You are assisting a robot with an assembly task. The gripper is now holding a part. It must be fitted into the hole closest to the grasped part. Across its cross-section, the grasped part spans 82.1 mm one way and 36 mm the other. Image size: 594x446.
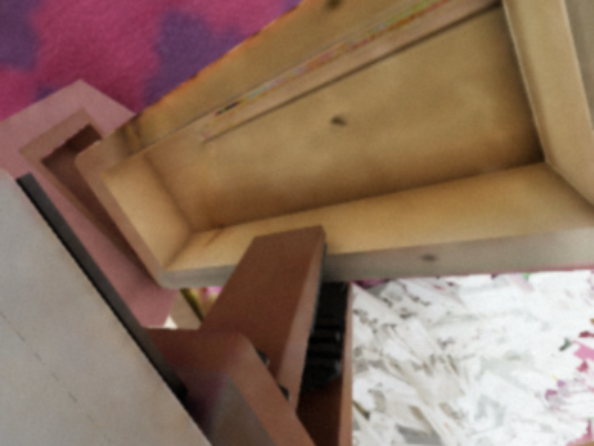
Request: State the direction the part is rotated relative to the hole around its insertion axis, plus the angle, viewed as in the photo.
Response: clockwise, 10°

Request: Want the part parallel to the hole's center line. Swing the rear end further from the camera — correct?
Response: yes

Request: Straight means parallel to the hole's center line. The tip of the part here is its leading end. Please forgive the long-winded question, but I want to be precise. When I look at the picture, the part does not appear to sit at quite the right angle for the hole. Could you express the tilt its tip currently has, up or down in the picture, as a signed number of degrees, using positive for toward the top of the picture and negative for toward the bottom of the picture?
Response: +2°

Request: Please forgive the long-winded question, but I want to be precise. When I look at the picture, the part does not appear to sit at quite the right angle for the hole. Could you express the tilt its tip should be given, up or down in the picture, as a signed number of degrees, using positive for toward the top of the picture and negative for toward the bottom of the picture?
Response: -2°

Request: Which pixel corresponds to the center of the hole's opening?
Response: (121, 198)

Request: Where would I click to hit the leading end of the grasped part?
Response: (140, 209)

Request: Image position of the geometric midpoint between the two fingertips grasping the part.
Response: (300, 262)

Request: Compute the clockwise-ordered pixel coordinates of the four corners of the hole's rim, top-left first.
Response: (38, 160), (89, 122), (178, 224), (153, 274)

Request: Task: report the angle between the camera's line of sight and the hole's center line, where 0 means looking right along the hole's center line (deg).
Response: 40

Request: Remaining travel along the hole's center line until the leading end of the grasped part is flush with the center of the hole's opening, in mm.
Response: 12 mm

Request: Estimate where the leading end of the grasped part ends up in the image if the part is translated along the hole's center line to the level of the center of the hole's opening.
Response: (127, 214)

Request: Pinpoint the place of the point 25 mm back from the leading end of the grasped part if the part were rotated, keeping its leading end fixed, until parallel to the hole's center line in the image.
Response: (172, 196)
